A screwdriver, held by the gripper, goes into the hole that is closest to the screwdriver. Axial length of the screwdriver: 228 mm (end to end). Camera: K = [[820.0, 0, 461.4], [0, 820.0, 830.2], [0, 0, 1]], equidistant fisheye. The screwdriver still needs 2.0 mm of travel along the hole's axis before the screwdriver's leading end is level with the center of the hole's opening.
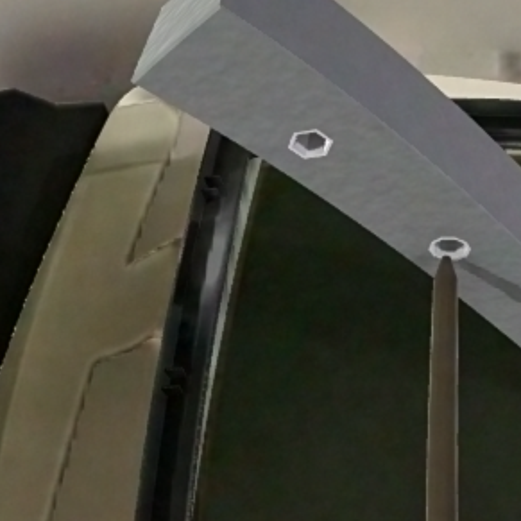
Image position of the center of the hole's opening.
(449,248)

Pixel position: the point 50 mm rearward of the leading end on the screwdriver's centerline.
(444,402)

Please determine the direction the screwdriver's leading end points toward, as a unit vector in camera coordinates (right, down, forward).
[0.00, -0.97, 0.26]

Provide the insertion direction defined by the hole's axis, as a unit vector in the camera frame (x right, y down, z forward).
[0.02, -1.00, 0.00]

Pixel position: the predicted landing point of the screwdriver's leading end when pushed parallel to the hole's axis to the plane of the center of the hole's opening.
(446,252)

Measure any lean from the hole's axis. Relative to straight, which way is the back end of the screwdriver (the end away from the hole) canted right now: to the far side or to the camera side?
Camera side

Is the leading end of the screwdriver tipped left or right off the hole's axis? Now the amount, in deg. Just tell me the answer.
Left, 0.8°

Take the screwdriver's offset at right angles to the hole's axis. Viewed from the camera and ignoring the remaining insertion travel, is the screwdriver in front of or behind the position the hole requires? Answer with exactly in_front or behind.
behind

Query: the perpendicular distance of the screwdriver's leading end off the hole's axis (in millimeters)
1.7 mm
